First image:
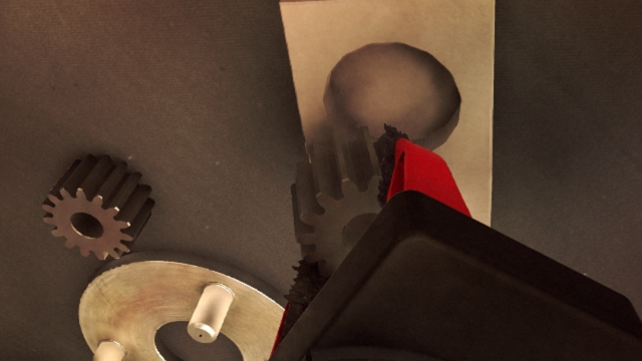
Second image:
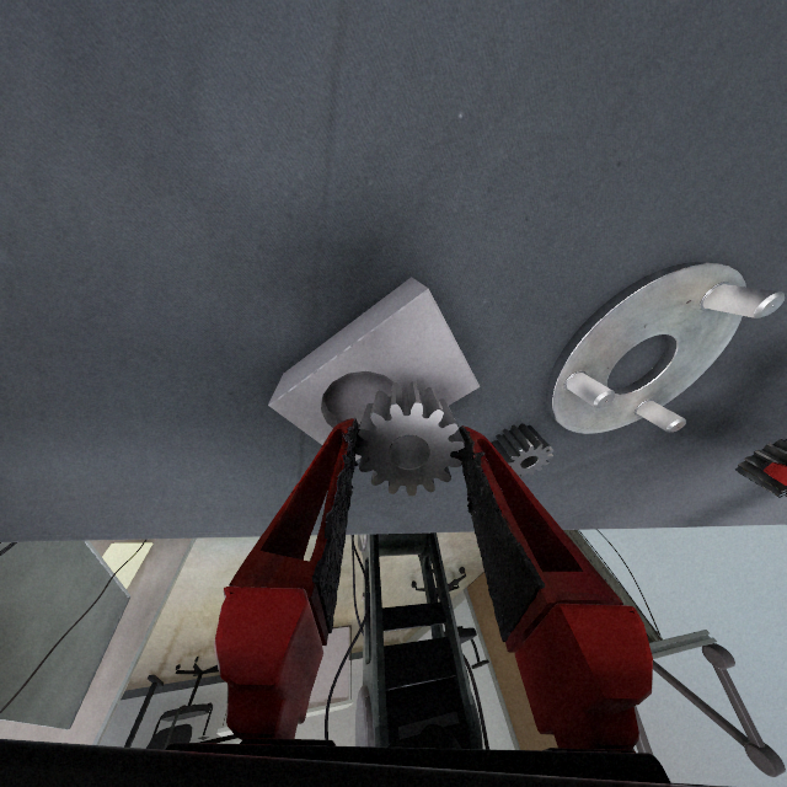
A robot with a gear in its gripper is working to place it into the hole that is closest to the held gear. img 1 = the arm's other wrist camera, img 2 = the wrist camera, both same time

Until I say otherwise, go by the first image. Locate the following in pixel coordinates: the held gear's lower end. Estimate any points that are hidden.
(357, 182)
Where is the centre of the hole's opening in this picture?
(390, 104)
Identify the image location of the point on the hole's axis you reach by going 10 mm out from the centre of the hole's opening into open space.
(386, 122)
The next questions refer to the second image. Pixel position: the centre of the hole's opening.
(363, 407)
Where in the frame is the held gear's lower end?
(406, 422)
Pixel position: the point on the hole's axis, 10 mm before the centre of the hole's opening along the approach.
(364, 419)
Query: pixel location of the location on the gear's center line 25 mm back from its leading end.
(409, 452)
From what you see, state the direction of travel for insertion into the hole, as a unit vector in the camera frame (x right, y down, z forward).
[-0.15, -0.56, 0.82]
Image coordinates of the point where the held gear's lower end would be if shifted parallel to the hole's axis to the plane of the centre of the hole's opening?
(400, 401)
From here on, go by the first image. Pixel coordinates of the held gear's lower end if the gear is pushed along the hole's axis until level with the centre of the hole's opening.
(366, 149)
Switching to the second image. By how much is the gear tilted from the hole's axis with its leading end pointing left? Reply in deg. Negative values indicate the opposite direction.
-8
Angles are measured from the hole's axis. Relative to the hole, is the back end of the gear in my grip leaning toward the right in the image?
No
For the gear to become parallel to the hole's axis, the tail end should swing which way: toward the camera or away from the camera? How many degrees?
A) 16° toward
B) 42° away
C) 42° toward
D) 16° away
D
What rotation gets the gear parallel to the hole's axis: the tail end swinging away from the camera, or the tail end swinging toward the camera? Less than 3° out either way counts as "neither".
Away
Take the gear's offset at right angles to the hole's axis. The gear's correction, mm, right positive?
-20.2 mm
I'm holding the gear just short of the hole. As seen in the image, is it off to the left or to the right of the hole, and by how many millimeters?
To the right, 20.2 mm
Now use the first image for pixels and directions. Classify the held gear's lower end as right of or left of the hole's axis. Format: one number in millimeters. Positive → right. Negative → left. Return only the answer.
-4.1
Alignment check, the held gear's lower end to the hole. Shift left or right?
Right
